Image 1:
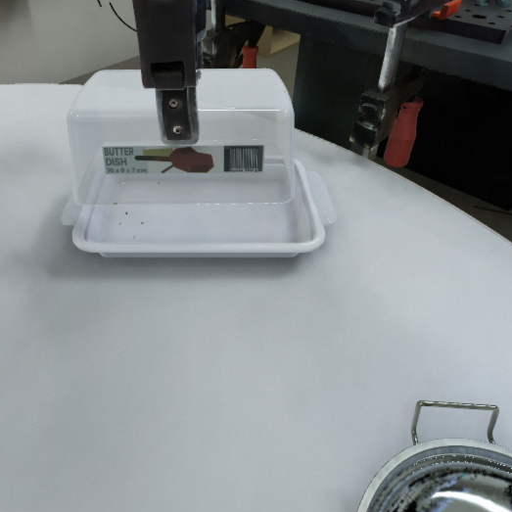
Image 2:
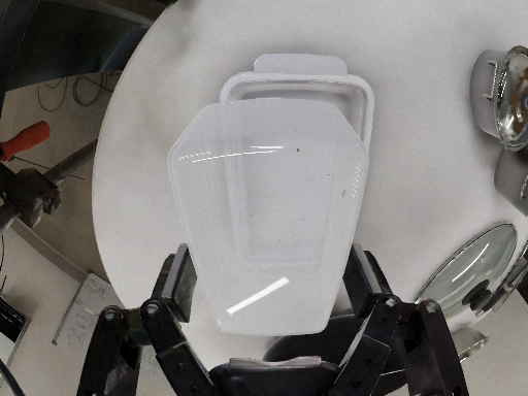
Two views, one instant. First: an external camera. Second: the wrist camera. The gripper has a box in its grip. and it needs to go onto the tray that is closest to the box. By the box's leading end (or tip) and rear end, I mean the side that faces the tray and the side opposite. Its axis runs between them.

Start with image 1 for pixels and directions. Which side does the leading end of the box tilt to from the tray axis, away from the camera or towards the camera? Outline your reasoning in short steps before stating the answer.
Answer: Leading end at (186, 168)
10 mm back along its center line: (185, 157)
If it were straight, that would be at (186, 157)
The difference has a component of 0.5 px away from the camera
At about 0.8 px/mm, that's 0.5 / 0.8 = 0.6 mm
Its rear end leans asin(0.6 / 10) = 3° that way, so its leading end points towards the camera
Final answer: towards

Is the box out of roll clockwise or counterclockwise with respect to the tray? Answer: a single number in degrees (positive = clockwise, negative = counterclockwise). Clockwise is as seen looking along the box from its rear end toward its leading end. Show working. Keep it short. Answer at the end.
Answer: Across its leading end, its midline runs from (83, 170) to (288, 167)
Matched to the tray, that would run from (83, 169) to (289, 168)
So it's rolled about 0°
Final answer: 0

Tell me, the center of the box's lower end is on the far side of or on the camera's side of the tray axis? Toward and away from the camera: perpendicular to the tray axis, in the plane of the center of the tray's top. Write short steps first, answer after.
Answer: Image 1: leading end at (186, 168), tray at (199, 194)
Image 2: leading end at (270, 207), tray at (298, 188)
Let g be the gap along the axis, d the offset away from image 1's camera, and s the offset to the right in image 1
s ≈ -9.0 mm
In image 1 it looks 18.8 mm out along the axis: 0.77 g + 0.64 d + 0.01 s = 18.8
In image 2 it looks -22.2 mm across the axis (right is positive): -0.96 d + 0.28 s = -22.2
Solving: g = 7.5 mm, d = 20.5 mm
Final answer: far side

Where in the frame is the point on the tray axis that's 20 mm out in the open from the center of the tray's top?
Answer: (199, 171)

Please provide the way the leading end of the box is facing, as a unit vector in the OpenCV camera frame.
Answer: [0.01, 0.86, 0.51]

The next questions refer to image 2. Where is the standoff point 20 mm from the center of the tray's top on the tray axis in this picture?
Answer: (303, 203)

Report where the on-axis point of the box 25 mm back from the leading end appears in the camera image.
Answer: (270, 230)

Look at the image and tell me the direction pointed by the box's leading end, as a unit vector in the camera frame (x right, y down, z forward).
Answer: [0.03, -0.52, 0.86]

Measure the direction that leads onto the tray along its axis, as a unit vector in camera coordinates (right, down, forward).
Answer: [-0.03, -0.51, 0.86]

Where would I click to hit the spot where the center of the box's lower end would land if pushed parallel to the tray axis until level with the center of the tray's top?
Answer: (270, 201)

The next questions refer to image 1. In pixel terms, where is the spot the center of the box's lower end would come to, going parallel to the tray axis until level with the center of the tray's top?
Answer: (186, 177)

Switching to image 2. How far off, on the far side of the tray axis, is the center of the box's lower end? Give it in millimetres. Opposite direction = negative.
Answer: 5.8

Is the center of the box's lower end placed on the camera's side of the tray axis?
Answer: no

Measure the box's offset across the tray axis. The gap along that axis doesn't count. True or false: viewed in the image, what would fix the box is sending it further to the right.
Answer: True

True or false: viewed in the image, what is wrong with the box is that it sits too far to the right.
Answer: False
